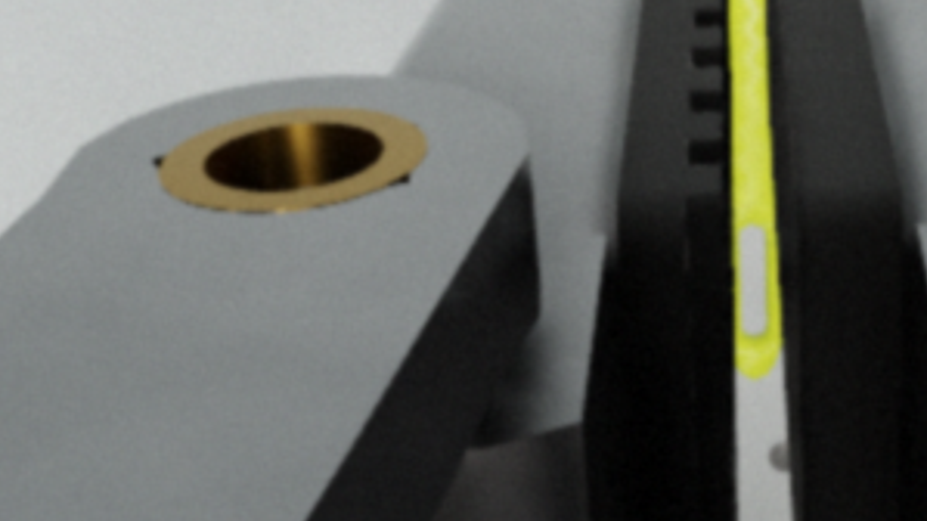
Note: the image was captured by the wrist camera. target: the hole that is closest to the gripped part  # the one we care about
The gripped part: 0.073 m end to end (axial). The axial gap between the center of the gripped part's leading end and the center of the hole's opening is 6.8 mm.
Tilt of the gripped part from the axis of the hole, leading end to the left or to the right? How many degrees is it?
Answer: right, 0.2°
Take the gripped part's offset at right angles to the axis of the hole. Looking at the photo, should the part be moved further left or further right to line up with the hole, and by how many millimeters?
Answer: Further right, 3.9 mm
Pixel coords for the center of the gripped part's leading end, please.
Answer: (754, 376)
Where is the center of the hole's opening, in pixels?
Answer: (809, 456)
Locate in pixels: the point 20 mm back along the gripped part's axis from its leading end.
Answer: (749, 108)
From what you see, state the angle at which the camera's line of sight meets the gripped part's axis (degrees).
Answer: 59.8°
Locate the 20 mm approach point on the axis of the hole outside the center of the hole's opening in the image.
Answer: (810, 199)
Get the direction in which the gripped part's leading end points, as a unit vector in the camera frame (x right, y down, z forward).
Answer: [0.03, 0.87, 0.49]
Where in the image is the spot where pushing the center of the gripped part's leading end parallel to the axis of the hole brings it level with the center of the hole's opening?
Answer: (756, 460)
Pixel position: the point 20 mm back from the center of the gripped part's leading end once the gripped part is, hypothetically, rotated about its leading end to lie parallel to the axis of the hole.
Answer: (750, 105)
